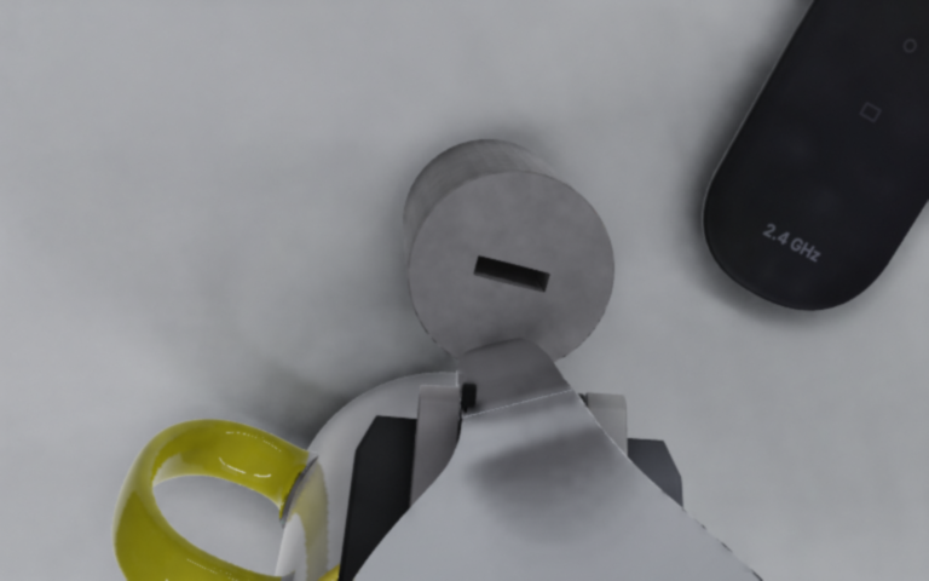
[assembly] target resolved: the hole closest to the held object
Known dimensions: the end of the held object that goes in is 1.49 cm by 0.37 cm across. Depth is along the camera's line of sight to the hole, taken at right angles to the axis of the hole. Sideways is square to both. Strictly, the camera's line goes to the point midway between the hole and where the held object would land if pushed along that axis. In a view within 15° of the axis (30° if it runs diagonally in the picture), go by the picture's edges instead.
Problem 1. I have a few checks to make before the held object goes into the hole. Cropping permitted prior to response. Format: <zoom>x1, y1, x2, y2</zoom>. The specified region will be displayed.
<zoom>320, 180, 690, 550</zoom>
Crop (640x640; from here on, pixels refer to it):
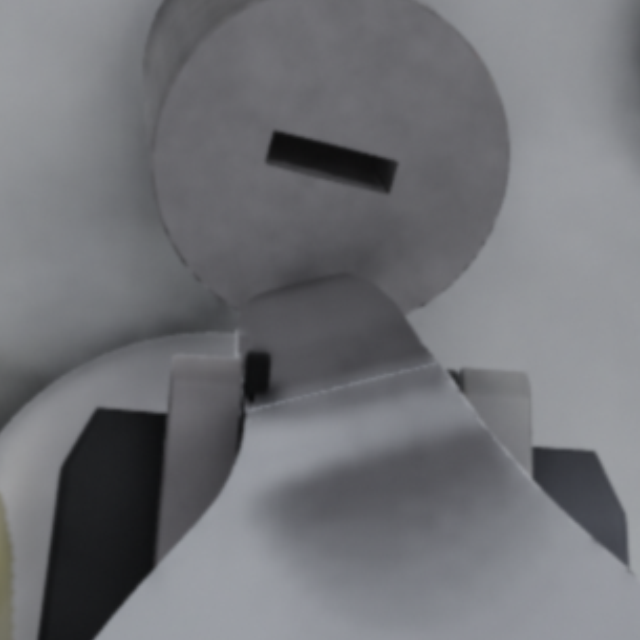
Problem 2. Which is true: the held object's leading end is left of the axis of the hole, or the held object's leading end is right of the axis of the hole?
Left
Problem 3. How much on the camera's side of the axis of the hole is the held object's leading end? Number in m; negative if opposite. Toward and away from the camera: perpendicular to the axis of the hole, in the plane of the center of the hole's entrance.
-0.0138
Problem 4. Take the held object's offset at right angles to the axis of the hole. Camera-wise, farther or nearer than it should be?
Farther
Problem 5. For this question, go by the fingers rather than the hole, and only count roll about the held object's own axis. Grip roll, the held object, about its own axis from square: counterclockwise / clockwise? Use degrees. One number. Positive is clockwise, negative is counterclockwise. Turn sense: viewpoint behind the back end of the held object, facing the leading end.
-19
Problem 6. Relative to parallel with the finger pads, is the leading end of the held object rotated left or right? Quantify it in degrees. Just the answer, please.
0°
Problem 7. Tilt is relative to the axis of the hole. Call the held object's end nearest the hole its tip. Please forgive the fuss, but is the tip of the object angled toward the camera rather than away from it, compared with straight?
No
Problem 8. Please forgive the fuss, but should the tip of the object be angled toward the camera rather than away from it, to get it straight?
Yes
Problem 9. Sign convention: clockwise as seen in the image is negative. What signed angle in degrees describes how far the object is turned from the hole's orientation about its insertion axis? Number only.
29
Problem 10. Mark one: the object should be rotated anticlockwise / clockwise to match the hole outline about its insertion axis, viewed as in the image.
clockwise
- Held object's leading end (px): (302, 296)
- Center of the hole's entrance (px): (331, 162)
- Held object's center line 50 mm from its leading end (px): (312, 330)
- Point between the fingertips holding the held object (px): (338, 415)
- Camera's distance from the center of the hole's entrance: 23.2 cm
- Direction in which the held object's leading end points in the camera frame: [0.01, -0.01, 1.00]
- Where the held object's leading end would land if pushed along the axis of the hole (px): (301, 293)
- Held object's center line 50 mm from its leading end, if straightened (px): (352, 449)
